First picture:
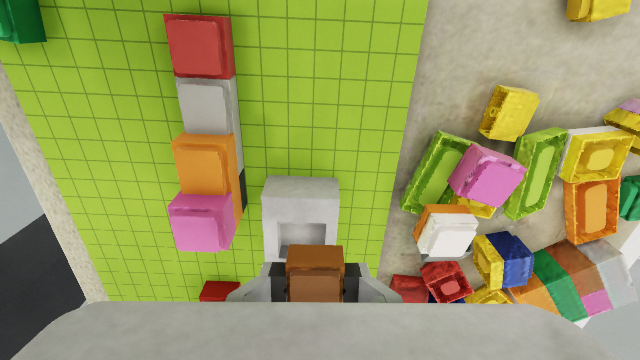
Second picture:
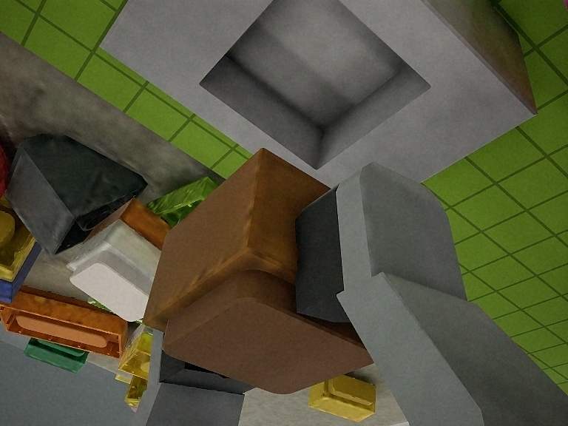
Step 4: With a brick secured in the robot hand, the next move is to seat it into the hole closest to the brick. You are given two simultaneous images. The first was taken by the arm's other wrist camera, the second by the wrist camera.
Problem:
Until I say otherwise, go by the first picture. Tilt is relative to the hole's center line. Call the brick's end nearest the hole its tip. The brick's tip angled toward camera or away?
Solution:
away

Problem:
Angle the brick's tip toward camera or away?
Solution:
toward

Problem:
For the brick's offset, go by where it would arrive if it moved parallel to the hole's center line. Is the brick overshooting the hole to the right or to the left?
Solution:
right

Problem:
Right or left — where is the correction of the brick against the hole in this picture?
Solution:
Left

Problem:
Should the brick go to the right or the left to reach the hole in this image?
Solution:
The left

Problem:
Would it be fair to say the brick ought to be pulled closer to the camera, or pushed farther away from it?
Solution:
pushed
